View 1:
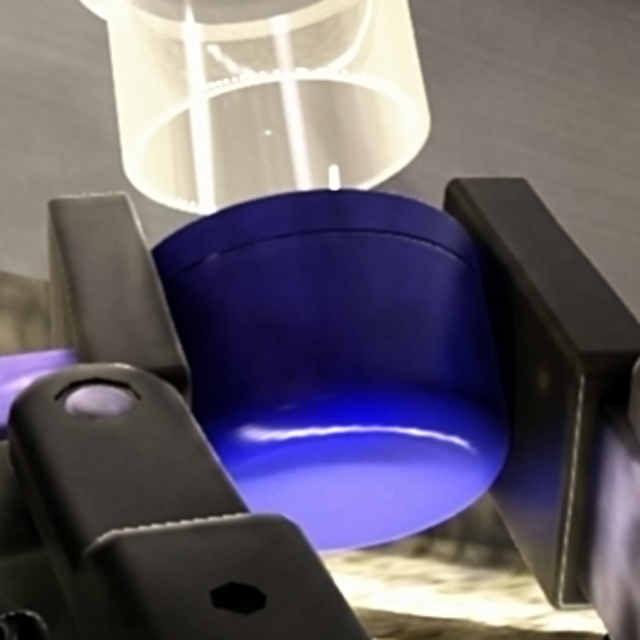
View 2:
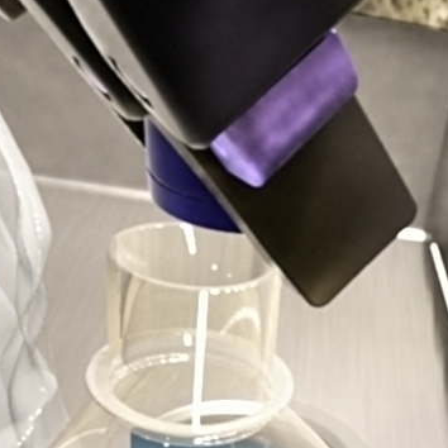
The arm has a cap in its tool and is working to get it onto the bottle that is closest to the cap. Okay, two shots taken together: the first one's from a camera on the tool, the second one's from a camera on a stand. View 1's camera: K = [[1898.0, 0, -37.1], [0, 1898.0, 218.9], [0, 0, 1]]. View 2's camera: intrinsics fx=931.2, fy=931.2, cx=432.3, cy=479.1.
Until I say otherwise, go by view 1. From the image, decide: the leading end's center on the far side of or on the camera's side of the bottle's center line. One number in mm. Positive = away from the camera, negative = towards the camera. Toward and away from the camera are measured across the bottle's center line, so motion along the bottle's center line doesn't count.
10

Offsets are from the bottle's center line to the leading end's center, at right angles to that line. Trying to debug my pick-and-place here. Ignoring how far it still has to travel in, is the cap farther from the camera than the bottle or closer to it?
Farther

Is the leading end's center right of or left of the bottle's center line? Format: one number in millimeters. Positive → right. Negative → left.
0

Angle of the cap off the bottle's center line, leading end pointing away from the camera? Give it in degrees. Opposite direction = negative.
6

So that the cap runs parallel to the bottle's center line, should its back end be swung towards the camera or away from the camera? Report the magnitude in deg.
away, 6°
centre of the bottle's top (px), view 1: (275, 146)
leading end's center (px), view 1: (297, 282)
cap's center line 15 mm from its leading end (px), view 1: (324, 440)
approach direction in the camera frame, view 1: [-0.06, -0.89, 0.45]
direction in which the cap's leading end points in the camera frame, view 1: [-0.05, -0.84, 0.54]
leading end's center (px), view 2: (252, 192)
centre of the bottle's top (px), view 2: (196, 254)
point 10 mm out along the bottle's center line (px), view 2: (198, 188)
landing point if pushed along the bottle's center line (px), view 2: (249, 242)
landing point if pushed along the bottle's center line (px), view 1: (285, 200)
